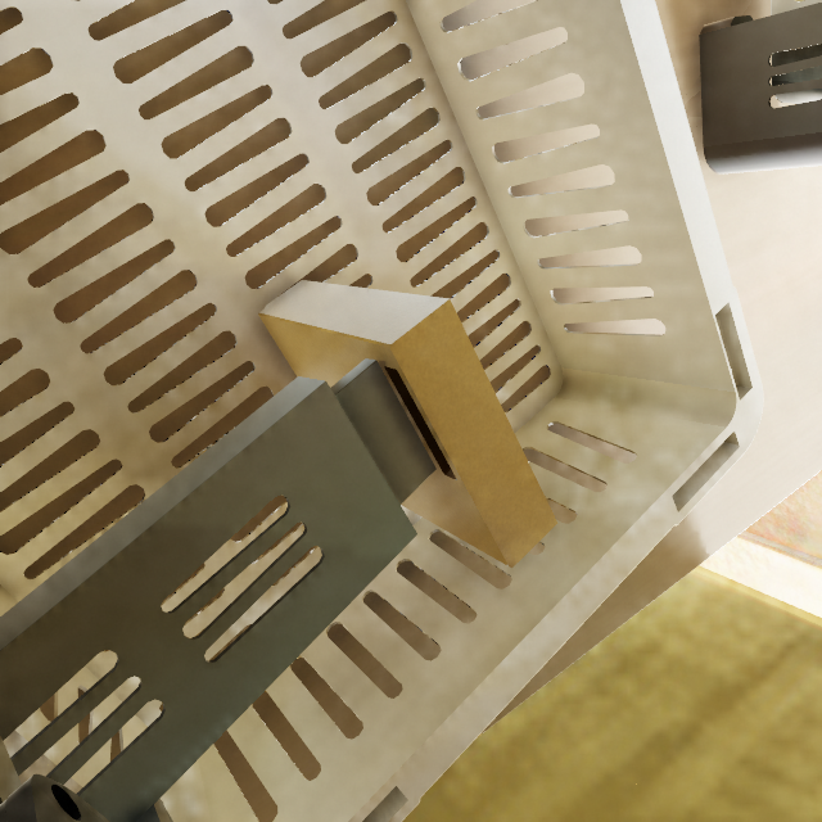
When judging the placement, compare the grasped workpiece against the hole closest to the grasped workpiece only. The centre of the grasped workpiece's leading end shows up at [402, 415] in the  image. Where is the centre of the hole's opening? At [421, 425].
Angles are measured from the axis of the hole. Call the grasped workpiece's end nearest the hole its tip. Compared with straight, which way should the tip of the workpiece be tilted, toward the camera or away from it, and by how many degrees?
Toward the camera, 6°
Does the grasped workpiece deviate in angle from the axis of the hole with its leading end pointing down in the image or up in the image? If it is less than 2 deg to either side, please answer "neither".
up
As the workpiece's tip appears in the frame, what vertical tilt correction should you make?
Tip tilted down
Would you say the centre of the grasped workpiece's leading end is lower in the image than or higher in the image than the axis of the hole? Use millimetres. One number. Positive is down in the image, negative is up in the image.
-5.4
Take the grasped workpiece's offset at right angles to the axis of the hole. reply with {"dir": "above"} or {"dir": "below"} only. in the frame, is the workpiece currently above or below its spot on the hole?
{"dir": "above"}
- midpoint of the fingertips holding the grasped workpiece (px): [16, 753]
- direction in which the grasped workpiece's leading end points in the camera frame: [0.67, -0.61, 0.43]
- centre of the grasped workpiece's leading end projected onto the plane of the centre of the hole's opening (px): [409, 410]
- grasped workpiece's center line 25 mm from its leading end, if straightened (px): [333, 472]
